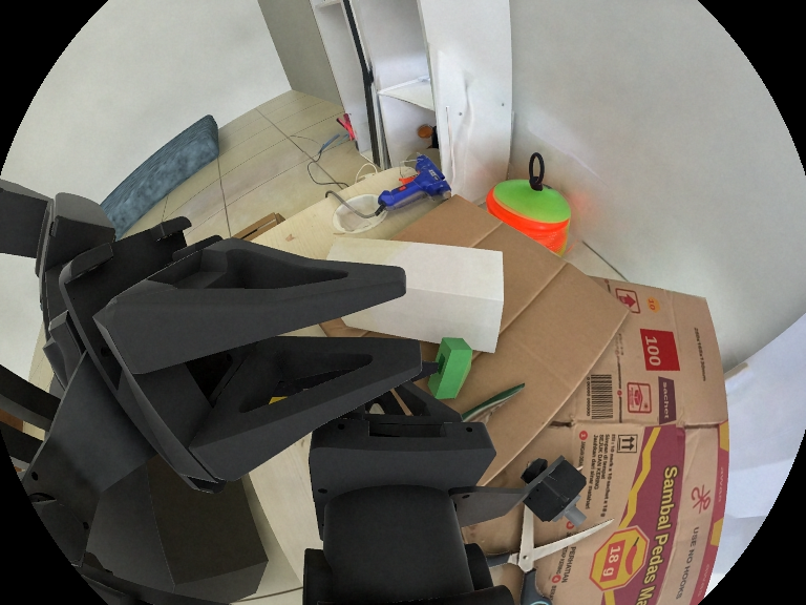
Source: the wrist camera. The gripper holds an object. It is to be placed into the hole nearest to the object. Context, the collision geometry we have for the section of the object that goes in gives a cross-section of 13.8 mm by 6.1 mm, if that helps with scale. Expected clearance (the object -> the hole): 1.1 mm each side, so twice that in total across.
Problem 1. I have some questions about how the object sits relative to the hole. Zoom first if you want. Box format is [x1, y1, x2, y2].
[380, 310, 490, 420]
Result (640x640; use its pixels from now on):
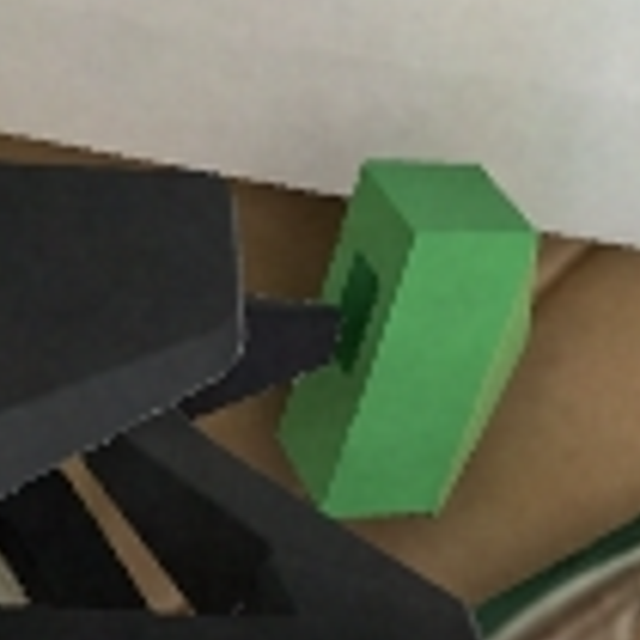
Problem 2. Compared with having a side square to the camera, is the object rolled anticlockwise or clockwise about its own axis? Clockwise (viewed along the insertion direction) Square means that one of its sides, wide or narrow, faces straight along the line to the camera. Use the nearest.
clockwise
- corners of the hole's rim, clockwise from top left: (357, 246), (381, 281), (348, 381), (325, 344)
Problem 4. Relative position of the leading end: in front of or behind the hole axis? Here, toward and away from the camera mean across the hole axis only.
in front
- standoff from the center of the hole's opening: 4.7 mm
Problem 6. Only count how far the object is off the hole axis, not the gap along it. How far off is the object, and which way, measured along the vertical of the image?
2.6 mm toward the bottom
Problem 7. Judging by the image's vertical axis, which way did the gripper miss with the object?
Down
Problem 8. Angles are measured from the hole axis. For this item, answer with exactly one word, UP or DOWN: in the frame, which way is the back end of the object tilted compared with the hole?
DOWN
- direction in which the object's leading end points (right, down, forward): [0.91, -0.02, 0.40]
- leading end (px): (336, 334)
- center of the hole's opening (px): (352, 314)
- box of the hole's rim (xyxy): [325, 246, 381, 381]
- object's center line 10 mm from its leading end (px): (267, 343)
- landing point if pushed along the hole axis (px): (368, 333)
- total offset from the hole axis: 5.0 mm
